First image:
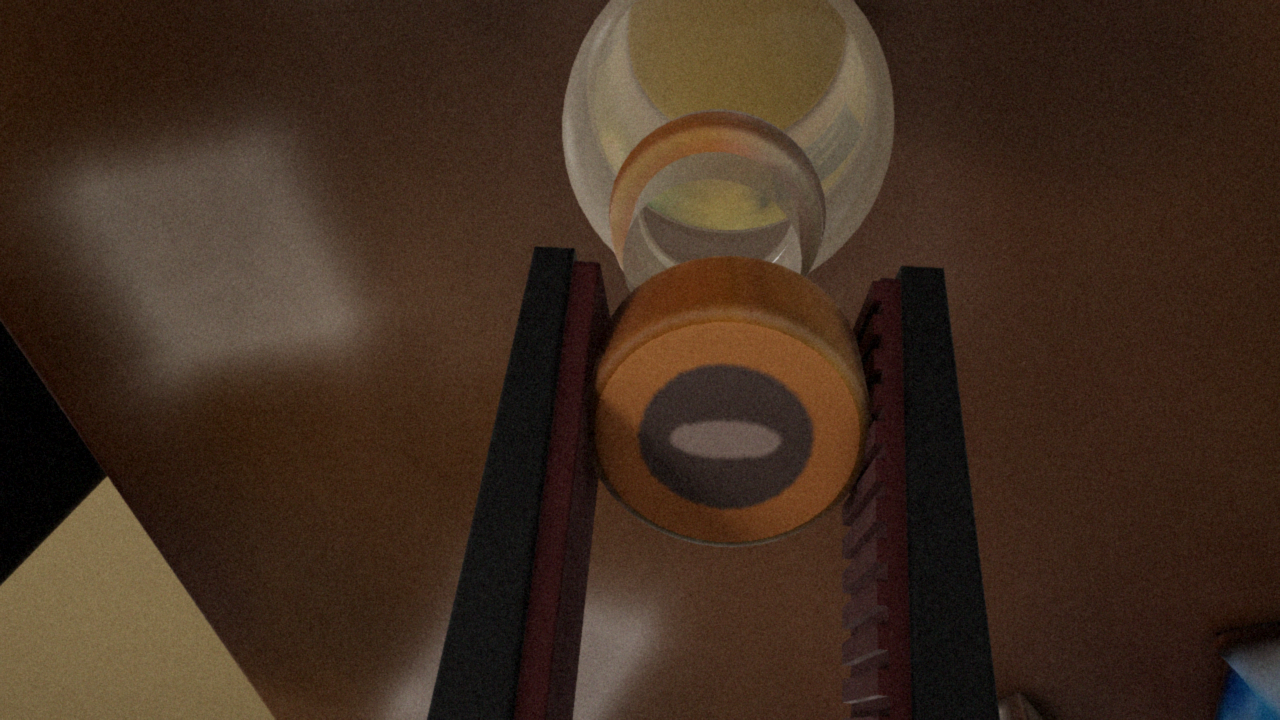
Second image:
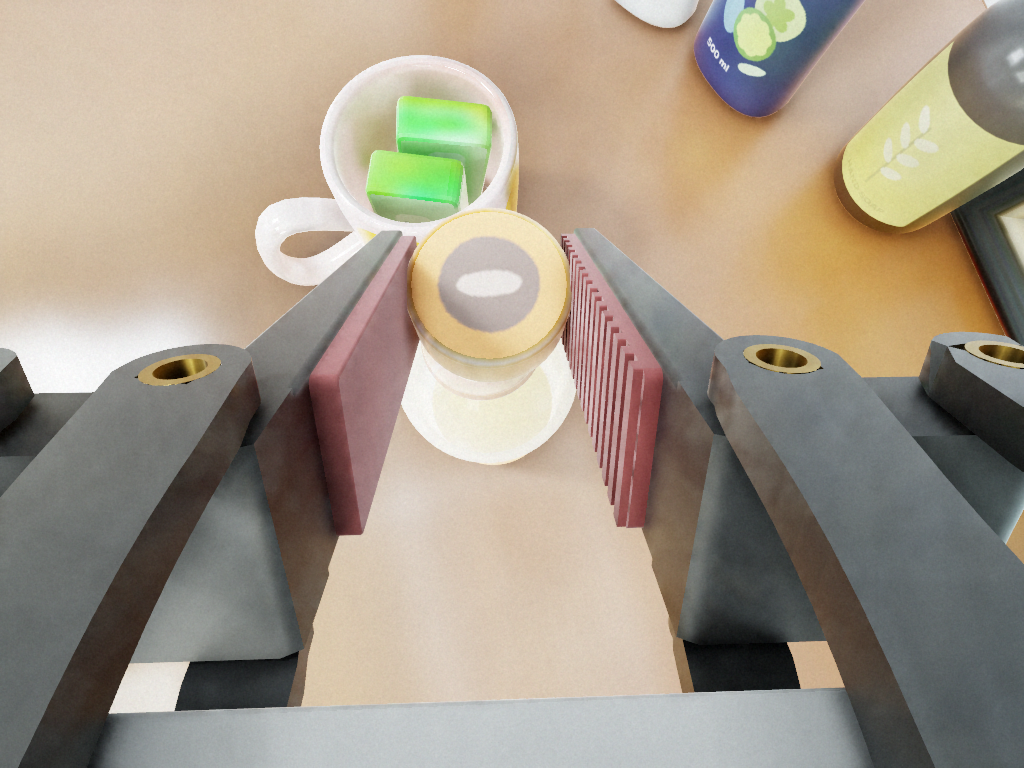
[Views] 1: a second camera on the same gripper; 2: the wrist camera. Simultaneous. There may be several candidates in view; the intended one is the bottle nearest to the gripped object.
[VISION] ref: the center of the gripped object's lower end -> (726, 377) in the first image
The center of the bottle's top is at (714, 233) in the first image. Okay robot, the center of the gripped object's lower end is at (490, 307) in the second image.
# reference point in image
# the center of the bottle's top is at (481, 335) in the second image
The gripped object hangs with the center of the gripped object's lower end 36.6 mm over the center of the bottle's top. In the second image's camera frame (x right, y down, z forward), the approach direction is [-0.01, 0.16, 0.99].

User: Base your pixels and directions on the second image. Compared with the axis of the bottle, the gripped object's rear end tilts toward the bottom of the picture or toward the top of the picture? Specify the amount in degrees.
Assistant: up, 2.5°
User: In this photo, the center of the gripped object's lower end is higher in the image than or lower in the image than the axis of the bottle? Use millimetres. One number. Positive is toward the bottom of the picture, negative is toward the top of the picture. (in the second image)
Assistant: 3
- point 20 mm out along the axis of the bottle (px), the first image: (708, 291)
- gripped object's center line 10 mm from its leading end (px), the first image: (725, 421)
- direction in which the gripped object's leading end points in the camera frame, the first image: [0.10, -0.49, 0.87]
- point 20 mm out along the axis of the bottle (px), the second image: (477, 315)
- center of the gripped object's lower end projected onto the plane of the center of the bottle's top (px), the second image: (493, 345)
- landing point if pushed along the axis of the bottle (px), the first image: (734, 252)
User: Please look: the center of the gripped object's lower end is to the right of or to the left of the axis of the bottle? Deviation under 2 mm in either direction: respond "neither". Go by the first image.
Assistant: right
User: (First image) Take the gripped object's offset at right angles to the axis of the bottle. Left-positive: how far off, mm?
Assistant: -3 mm
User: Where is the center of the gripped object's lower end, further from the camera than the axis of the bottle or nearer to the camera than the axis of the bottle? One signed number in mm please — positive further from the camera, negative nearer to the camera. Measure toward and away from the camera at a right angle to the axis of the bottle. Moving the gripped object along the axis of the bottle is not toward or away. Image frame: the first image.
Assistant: 3
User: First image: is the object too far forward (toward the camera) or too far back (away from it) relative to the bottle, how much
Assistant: too far back, 3 mm
